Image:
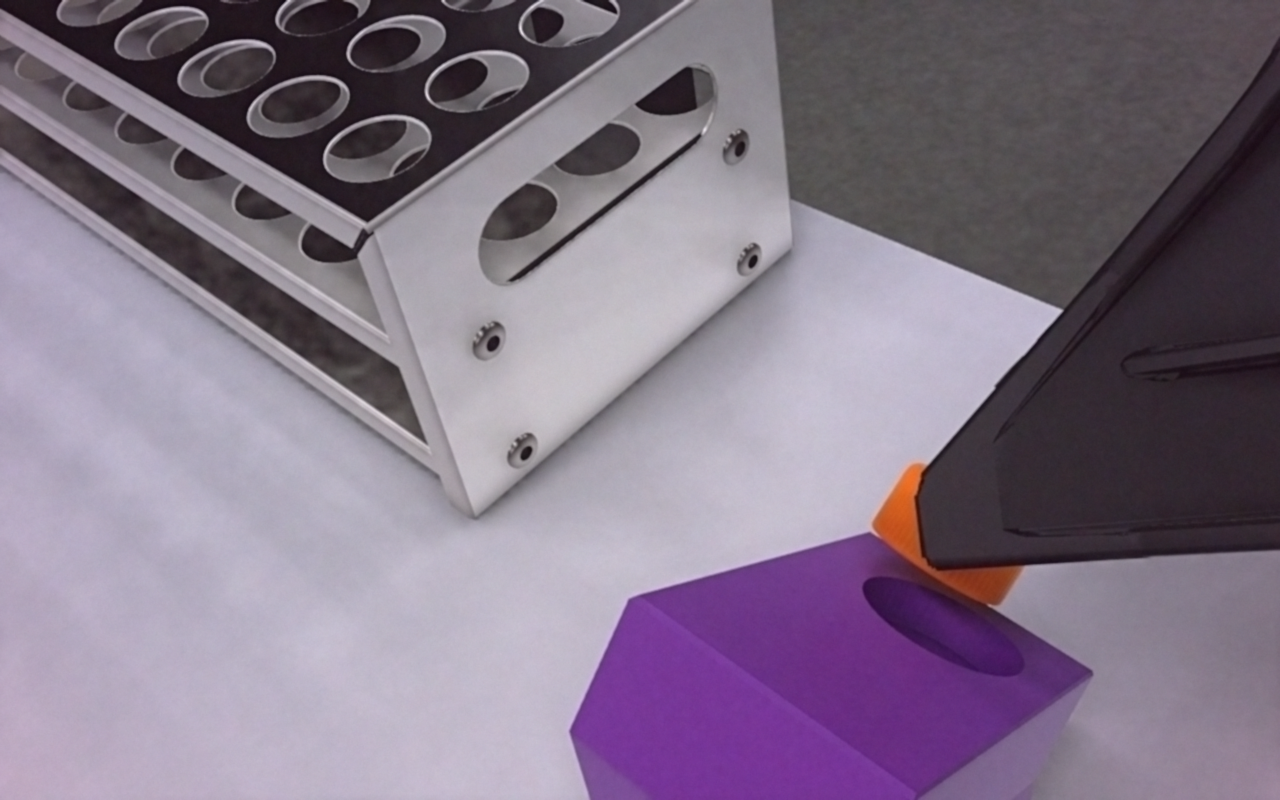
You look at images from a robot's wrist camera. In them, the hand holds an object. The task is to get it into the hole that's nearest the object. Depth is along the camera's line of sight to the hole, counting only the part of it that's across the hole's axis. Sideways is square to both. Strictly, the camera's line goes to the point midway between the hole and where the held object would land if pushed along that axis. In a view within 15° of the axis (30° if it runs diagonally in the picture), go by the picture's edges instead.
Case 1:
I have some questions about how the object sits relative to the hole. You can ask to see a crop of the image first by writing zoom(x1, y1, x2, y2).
zoom(790, 440, 1130, 780)
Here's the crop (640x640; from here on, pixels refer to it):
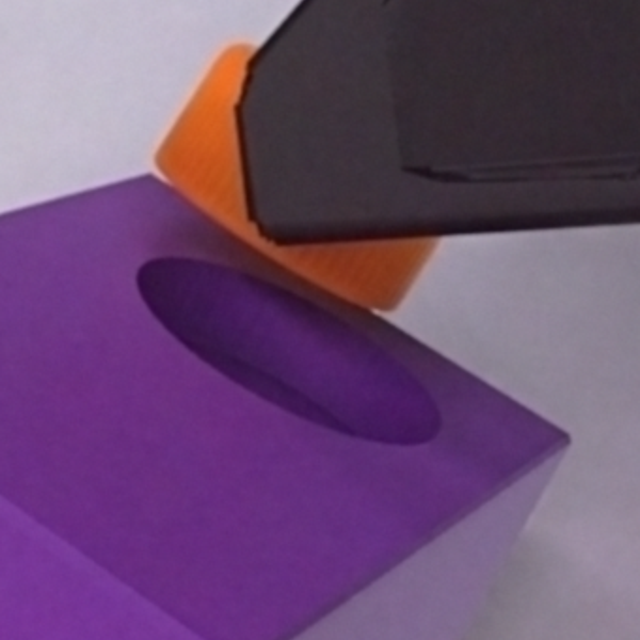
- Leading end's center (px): (273, 233)
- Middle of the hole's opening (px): (288, 347)
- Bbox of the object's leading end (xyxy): [151, 155, 395, 313]
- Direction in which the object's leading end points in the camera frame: [-0.50, 0.85, 0.16]
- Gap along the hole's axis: 4.1 mm
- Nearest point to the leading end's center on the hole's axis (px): (313, 298)
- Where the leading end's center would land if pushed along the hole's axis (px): (249, 279)

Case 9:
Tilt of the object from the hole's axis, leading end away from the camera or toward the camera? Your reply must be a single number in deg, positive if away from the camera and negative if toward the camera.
-8

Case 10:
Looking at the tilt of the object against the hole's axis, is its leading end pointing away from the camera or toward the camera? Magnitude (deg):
Toward, 8 degrees

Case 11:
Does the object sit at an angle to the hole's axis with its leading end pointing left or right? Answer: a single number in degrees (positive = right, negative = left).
-5

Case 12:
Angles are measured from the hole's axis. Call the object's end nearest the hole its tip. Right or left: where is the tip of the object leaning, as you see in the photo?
left

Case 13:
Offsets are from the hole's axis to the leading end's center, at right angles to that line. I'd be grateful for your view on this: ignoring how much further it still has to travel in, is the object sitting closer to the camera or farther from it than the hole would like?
farther

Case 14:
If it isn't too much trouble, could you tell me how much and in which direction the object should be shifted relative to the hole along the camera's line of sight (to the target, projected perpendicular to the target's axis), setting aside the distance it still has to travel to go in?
9.6 mm toward the camera

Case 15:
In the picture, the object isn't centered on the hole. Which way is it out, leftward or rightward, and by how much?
Leftward, 4.7 mm

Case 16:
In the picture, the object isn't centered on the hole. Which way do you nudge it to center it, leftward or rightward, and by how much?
Rightward, 4.7 mm
